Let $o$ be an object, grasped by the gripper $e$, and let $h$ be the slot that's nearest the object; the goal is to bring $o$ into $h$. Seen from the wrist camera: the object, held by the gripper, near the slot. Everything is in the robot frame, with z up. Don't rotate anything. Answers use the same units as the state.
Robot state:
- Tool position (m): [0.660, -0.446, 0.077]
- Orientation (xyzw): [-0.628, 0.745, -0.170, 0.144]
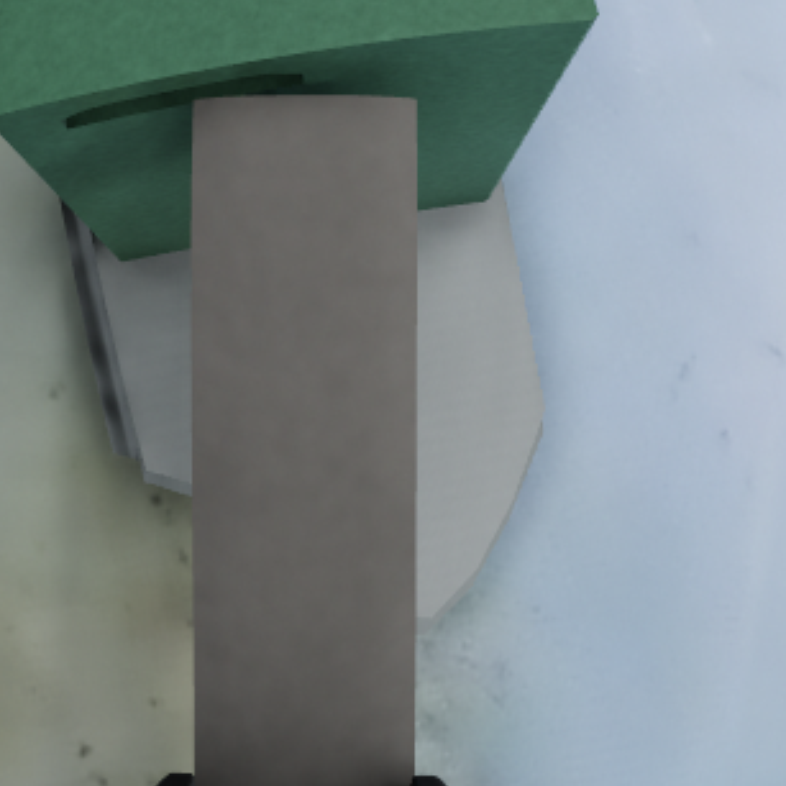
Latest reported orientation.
[-0.628, 0.745, -0.170, 0.144]
